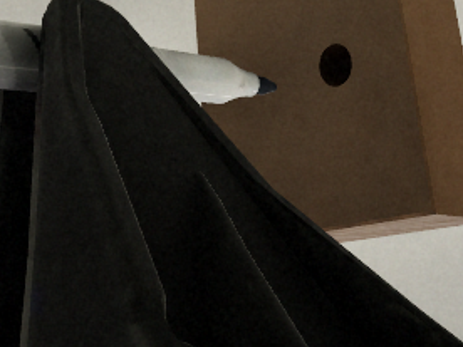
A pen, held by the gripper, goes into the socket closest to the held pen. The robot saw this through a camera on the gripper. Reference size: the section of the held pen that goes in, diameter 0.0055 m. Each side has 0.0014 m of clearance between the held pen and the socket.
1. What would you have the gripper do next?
Tilt the pen's rear end 2 deg toward the top of the picture and 3 deg further from the camera, pivoting on its leading end. Move the pen 6 mm toward the top of the picture and 1 mm nearer to the camera. Then guide it straight in.
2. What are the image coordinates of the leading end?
[275, 87]
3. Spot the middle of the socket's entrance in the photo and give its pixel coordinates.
[335, 65]
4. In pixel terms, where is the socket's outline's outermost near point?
[351, 68]
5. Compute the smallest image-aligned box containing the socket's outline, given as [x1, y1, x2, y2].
[319, 43, 351, 86]
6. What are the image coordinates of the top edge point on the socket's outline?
[338, 43]
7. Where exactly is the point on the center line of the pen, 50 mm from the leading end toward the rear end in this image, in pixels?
[72, 62]
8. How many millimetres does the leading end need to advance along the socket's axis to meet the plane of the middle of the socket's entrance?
14 mm
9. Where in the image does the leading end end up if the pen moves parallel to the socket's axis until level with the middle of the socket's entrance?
[325, 96]
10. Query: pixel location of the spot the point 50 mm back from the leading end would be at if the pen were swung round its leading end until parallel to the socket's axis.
[66, 48]
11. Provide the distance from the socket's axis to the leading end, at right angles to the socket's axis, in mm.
6 mm
